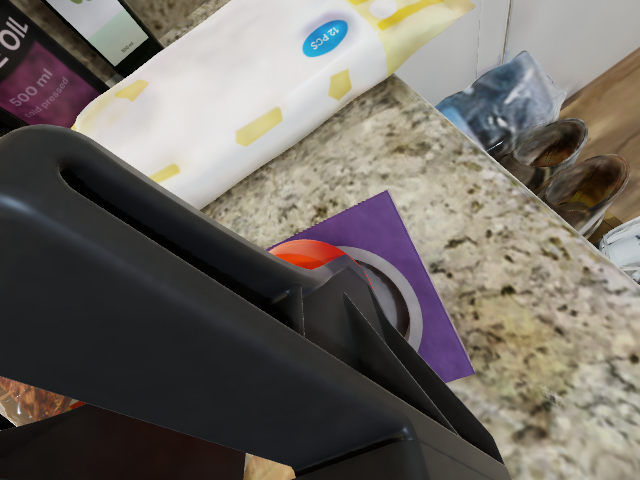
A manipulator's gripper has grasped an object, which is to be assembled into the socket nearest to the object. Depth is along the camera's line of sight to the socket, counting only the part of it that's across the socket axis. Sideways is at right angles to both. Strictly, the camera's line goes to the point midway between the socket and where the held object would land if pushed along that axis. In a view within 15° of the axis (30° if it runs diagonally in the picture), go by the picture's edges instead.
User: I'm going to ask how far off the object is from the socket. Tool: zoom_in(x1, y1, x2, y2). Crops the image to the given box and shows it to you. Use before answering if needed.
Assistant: zoom_in(110, 90, 470, 450)
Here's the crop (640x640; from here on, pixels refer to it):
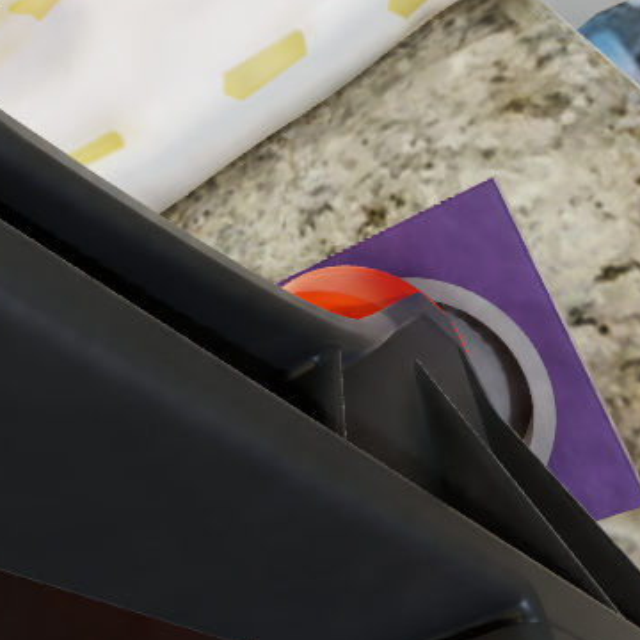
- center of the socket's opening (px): (413, 412)
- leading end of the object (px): (355, 380)
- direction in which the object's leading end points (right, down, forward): [0.26, -0.23, 0.94]
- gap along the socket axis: 0.5 cm
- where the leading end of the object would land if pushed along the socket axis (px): (360, 373)

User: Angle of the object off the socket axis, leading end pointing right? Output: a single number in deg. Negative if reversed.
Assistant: 1

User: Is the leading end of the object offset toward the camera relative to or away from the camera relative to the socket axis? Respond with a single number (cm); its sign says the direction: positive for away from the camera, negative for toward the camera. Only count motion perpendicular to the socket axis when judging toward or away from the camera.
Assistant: -0.2

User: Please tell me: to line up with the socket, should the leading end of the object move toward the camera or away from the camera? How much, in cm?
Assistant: away, 0.2 cm

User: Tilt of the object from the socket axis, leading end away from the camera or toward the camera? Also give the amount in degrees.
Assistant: toward, 4°
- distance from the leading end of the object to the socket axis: 1.6 cm
